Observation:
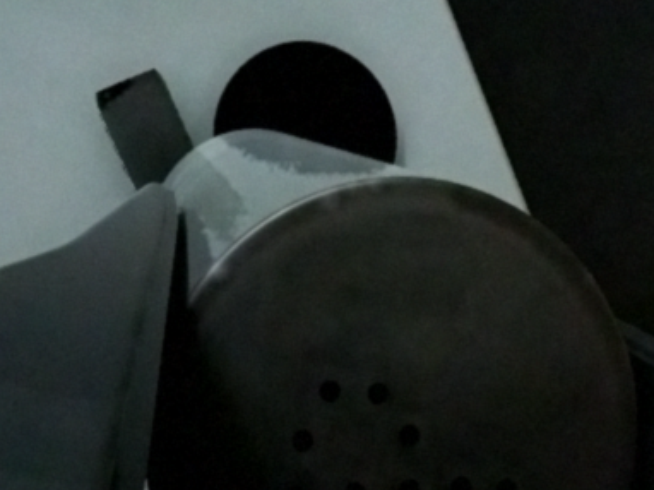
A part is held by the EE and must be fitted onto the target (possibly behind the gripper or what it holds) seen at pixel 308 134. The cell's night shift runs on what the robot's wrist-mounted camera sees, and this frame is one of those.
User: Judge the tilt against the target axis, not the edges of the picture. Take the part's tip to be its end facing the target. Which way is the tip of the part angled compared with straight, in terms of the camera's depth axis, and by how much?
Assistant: Away from the camera, 8°
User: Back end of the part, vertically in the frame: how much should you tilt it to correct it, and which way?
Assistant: 7°, up
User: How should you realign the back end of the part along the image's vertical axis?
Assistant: Tilt it up
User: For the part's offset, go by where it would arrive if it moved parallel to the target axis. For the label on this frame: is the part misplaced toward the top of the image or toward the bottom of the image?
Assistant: Bottom
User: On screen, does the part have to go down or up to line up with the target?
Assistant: Up
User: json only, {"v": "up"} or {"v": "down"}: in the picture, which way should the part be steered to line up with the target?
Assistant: {"v": "up"}
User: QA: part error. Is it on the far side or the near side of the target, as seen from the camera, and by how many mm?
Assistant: Near side, 13.9 mm
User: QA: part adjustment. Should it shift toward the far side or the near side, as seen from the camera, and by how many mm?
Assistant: Far side, 13.9 mm
